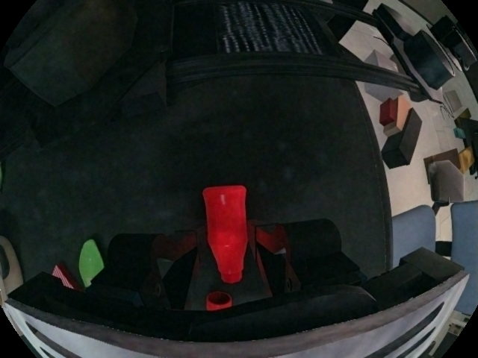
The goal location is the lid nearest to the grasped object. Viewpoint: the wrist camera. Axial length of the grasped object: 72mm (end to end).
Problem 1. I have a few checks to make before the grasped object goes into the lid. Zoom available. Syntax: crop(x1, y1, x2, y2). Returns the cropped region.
crop(160, 200, 290, 330)
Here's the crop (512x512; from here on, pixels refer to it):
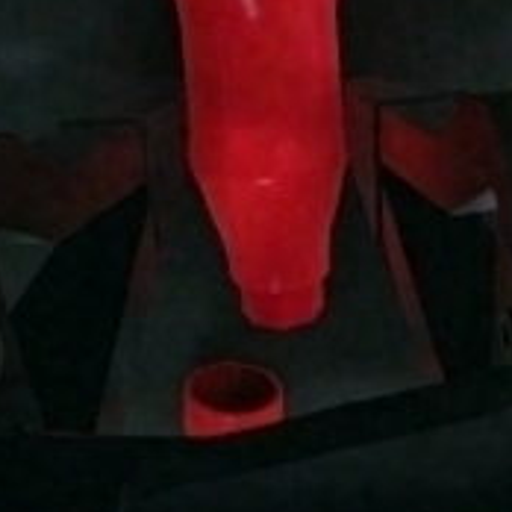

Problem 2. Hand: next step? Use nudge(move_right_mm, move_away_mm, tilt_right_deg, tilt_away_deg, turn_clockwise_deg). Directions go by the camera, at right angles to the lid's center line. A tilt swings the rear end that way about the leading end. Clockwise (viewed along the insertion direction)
nudge(-9.0, -0.6, 8, 1, 0)
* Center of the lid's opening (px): (233, 387)
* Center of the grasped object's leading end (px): (283, 308)
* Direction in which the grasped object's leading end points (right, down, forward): [0.07, 1.00, 0.01]
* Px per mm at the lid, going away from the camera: 2.7
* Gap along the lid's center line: 20.6 mm
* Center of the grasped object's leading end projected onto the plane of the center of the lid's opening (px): (277, 389)
